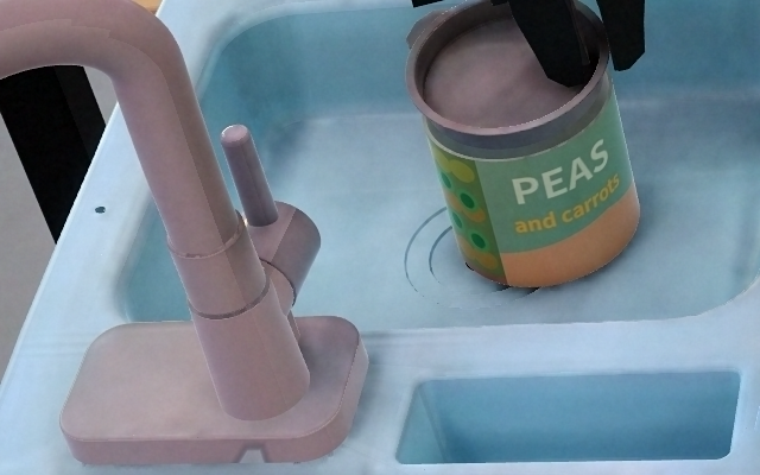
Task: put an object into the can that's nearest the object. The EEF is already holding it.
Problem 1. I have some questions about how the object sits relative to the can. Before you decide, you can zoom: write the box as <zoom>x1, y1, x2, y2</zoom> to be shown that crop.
<zoom>330, 0, 650, 320</zoom>
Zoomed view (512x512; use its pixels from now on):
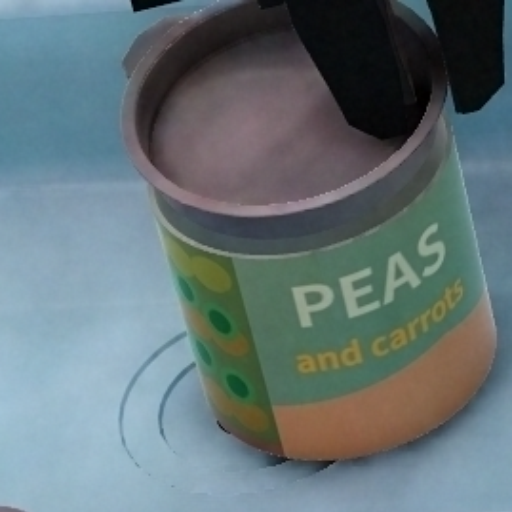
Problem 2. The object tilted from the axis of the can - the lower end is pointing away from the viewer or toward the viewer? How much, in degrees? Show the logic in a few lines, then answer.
If it were straight, the object would be seen about 54° from end-on
It's seen about 46° from end-on
Its top leans 54 - 46 = 8° toward the viewer, so its lower end points away from the viewer
=> Away, 8°
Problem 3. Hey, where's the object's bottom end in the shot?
(292, 131)
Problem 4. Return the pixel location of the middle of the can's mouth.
(299, 158)
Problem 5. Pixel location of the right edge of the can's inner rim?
(445, 121)
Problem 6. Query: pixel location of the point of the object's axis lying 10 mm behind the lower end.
(283, 96)
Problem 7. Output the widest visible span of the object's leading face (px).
295 px
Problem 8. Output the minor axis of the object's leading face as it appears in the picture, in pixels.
203 px
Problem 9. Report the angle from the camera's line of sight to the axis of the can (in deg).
53°
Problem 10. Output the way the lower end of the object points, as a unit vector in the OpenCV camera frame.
[0.22, 0.66, 0.72]
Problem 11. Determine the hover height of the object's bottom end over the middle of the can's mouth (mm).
7.6 mm
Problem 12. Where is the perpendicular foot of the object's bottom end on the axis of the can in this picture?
(291, 128)
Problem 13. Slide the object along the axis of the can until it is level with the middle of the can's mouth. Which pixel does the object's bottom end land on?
(299, 161)
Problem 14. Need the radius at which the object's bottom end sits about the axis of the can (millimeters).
1.0 mm
